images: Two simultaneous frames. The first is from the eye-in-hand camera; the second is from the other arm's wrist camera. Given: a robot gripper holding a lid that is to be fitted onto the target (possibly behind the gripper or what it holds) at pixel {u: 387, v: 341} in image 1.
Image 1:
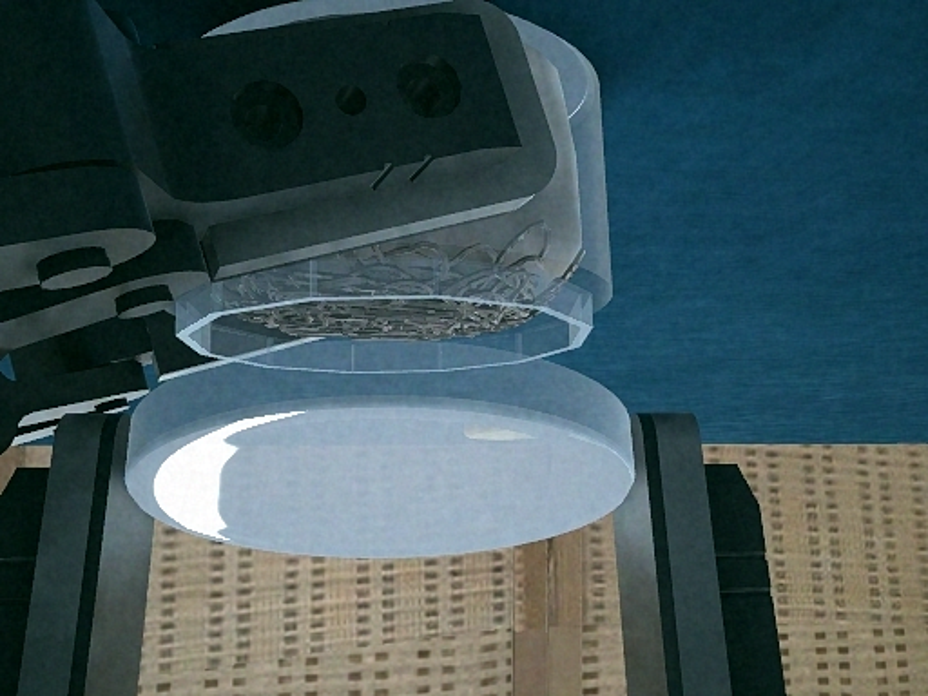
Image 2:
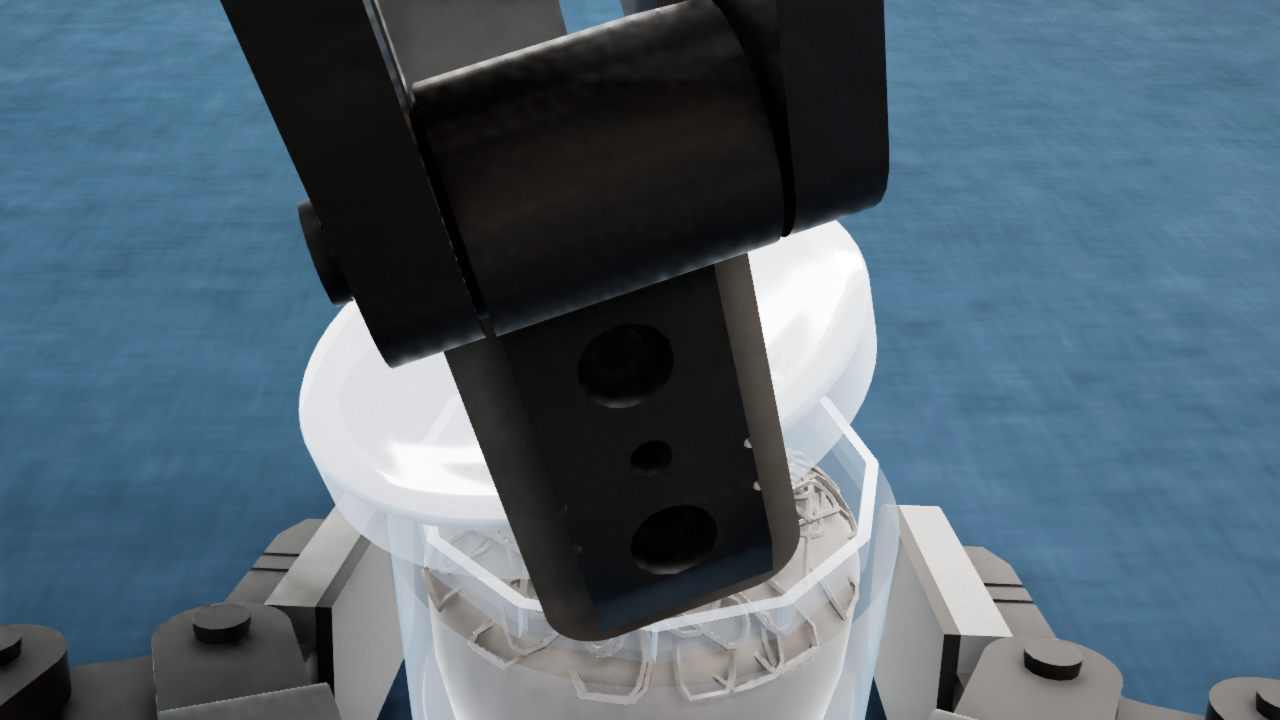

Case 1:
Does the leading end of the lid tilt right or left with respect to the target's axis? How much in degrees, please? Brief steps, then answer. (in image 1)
Leading end at (384, 443)
10 mm back along its center line: (384, 522)
If it were straight, that would be at (385, 525)
The difference has a component of 1.0 px left
At about 8.35 px/mm, that's 1.0 / 8.35 = 0.1 mm
Its rear end leans asin(0.1 / 10) = 1° that way, so its leading end points right
Answer: Right, 1°
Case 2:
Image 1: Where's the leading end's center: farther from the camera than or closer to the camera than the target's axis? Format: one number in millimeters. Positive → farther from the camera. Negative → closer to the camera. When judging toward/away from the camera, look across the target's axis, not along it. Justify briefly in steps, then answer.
Image 1: leading end at (384, 443), target at (387, 341)
Image 2: leading end at (592, 368), target at (644, 463)
Let g be the gap along the axis, d the offset away from image 1's camera, and s the offset to the right in image 1
s ≈ -0.5 mm
In image 1 it looks 12.5 mm out along the axis: 0.98 g + 0.19 d = 12.5
In image 2 it looks -5.9 mm across the axis (right is positive): 0.97 d - 0.26 s = -5.9
Solving: g = 14.0 mm, d = -6.2 mm
Answer: -6.2
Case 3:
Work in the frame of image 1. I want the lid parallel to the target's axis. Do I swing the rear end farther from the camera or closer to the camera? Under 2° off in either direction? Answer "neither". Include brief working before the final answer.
If it were straight, the lid would be seen about 85° from end-on
It's seen about 70° from end-on
Its rear end leans 85 - 70 = 15° closer to the camera, so its leading end points farther from the camera
Answer: Farther
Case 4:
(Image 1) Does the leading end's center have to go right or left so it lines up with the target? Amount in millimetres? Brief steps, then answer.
Leading end at (384, 443), target at (387, 341)
Gap along the axis ≈ 13.9 mm
Pushed straight on, it lands at (383, 331)
Its miss has a component of 3.8 px left
Scale that way ≈ 7.83 px/mm
Offset = 3.8 / 7.83 = 0.5 mm
Answer: Right, 0.5 mm
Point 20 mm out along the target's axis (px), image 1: (388, 495)
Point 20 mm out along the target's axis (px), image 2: (649, 311)
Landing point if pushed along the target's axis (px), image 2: (592, 473)
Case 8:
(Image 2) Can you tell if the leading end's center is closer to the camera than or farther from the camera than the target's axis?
Closer
